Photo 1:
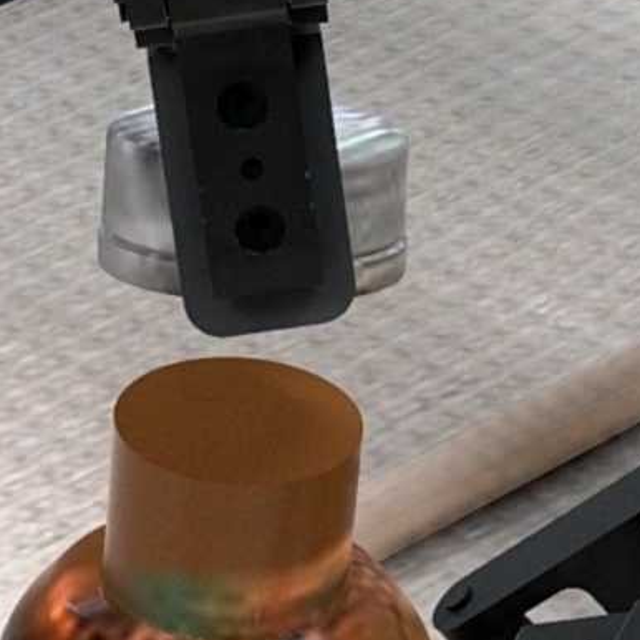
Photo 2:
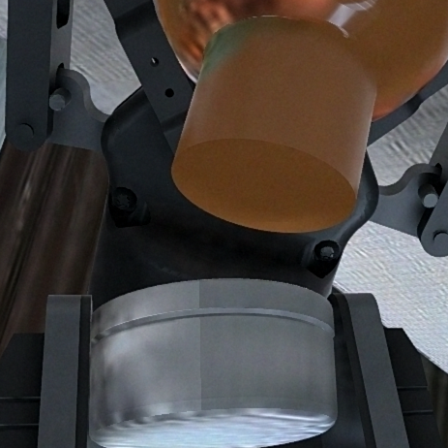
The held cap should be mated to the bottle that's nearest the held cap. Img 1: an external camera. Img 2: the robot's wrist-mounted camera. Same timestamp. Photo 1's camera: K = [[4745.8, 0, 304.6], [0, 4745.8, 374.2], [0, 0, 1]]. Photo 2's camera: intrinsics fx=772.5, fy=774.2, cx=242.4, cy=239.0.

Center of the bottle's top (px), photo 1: (238, 419)
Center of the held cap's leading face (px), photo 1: (251, 265)
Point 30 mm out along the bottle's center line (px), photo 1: (251, 225)
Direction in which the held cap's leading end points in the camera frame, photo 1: [-0.04, 0.96, 0.27]
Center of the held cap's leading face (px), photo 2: (211, 320)
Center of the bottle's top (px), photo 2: (262, 190)
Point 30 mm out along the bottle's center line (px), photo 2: (230, 347)
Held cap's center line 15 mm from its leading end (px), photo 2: (216, 409)
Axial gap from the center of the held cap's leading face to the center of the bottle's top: 26.1 mm
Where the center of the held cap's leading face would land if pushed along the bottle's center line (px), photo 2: (240, 185)
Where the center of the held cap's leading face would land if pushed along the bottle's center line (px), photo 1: (240, 435)
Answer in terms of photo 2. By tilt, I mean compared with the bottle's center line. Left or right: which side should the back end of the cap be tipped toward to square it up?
Left
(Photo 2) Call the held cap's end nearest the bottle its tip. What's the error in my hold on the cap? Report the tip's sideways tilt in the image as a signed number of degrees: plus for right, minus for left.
-14.8°
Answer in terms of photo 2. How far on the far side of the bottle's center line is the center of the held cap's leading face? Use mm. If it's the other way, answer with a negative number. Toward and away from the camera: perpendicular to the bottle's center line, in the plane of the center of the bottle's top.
-0.1
